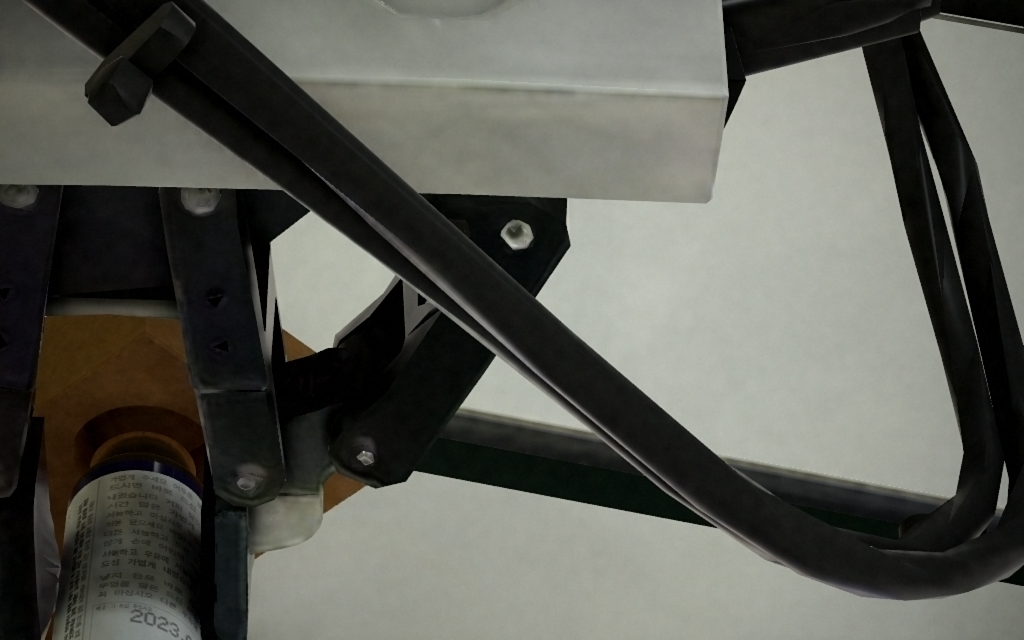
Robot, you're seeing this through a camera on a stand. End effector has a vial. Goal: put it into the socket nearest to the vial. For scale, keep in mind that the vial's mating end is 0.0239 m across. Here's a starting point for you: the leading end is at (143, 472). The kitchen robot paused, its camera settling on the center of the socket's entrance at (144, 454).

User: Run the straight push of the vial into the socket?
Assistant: Not yet. Swing the vial's back end 8° away from the viewer, pivoting on its leading end. Move the vial 0.6 mm away from the viewer. Then push it straight in.

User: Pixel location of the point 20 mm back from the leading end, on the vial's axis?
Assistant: (136, 549)

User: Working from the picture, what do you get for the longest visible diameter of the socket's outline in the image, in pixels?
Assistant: 144 px

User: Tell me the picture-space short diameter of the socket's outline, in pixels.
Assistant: 97 px

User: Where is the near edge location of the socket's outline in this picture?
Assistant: (148, 405)

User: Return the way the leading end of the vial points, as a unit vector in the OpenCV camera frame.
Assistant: [-0.03, -0.60, 0.80]

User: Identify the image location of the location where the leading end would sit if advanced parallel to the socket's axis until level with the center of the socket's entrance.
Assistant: (144, 452)
